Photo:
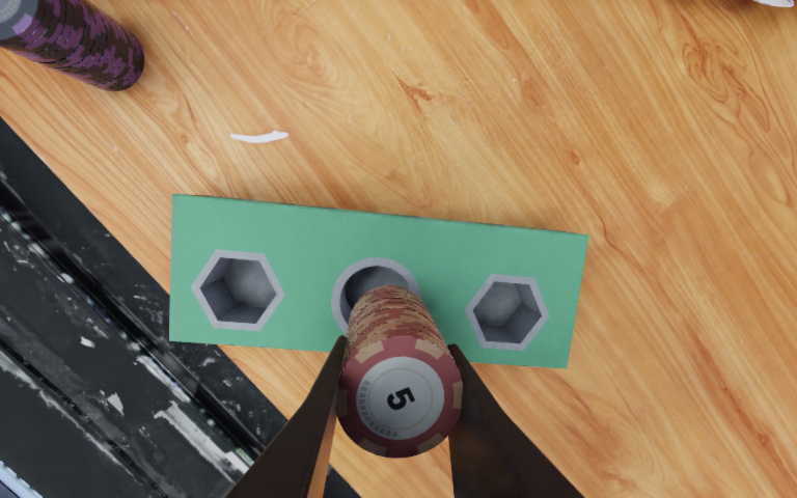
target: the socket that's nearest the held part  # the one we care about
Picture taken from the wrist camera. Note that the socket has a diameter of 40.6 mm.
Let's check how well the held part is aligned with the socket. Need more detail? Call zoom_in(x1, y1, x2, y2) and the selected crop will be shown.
zoom_in(300, 250, 500, 450)
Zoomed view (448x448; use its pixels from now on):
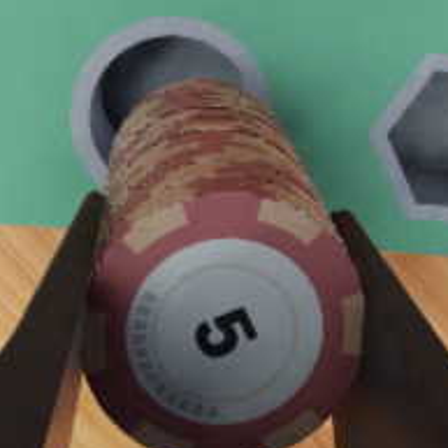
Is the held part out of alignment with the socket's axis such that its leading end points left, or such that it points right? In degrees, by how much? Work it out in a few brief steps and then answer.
Leading end at [200, 167]
50 mm back along its center line: [216, 275]
If it were straight, that would be at [211, 277]
The difference has a component of 5.6 px right
At about 6.45 px/mm, that's 5.6 / 6.45 = 0.9 mm
Its back end leans asin(0.9 / 50) = 1° that way, so its leading end points left
Answer: Left, 1°
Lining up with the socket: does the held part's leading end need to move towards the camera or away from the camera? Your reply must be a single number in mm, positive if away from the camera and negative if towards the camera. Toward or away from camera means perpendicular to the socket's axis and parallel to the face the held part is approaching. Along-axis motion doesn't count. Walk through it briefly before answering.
Leading end at [200, 167], socket at [171, 117]
Gap along the axis ≈ 22.2 mm
Pushed straight in, it lands at [197, 136]
Its miss has a component of 20.5 px away from the camera
Scale that way ≈ 3.95 px/mm
Offset = 20.5 / 3.95 = 5.2 mm
Answer: -5.2
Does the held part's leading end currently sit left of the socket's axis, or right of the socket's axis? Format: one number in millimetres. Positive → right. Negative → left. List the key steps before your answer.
Leading end at [200, 167], socket at [171, 117]
Gap along the axis ≈ 22.2 mm
Pushed straight in, it lands at [197, 136]
Its miss has a component of 25.6 px right
Scale that way ≈ 4.07 px/mm
Offset = 25.6 / 4.07 = 6.3 mm
Answer: 6.3
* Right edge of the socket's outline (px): [253, 112]
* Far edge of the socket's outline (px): [175, 196]
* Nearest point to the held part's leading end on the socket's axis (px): [171, 145]
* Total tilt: 1°
